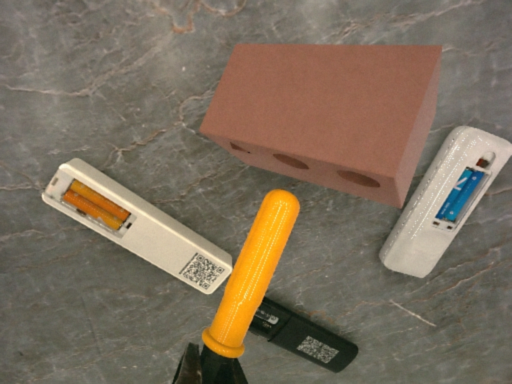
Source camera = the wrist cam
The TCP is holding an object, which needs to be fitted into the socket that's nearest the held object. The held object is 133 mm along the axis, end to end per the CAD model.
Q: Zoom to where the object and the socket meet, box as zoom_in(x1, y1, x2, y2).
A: zoom_in(190, 120, 410, 340)
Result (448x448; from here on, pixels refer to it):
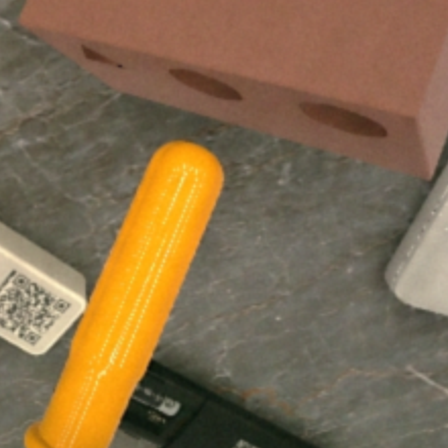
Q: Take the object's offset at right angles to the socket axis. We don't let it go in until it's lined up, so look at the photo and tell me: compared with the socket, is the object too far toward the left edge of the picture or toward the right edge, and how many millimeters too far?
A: Toward the right edge, 3.5 mm
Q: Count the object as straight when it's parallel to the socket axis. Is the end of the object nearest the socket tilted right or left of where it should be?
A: right
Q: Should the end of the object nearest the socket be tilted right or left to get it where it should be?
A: left
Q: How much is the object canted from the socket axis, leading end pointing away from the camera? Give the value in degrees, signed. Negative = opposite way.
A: +1
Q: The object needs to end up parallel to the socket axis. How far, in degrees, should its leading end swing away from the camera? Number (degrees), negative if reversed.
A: -1
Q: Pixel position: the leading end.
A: (198, 146)
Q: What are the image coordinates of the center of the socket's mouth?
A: (205, 85)
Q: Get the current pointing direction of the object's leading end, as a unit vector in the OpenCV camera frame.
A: [0.40, -0.91, 0.10]
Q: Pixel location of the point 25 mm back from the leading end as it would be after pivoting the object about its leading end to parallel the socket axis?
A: (156, 250)
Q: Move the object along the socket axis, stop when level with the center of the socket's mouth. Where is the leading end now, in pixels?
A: (220, 88)
